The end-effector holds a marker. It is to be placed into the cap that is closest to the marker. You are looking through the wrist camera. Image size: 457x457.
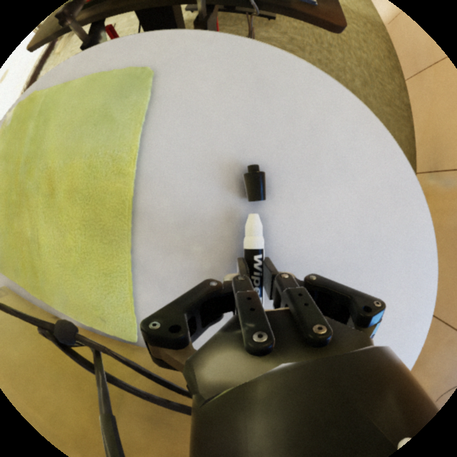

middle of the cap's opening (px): (257, 200)
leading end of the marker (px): (253, 214)
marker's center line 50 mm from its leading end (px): (253, 273)
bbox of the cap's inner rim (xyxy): [248, 199, 265, 201]
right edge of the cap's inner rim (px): (265, 199)
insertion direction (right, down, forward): [-0.11, -0.98, -0.14]
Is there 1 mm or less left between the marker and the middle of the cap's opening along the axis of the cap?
no
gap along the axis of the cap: 11.1 mm
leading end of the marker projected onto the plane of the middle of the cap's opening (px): (252, 201)
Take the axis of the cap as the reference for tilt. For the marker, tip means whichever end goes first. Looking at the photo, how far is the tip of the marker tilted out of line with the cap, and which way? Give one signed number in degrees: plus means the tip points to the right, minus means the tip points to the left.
4°
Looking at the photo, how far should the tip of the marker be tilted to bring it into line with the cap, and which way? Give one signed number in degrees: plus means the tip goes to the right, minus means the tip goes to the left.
-4°
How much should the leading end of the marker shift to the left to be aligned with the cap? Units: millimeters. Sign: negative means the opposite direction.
-4.0
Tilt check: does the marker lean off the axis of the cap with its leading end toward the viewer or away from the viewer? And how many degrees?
away, 10 deg
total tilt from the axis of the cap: 11 deg
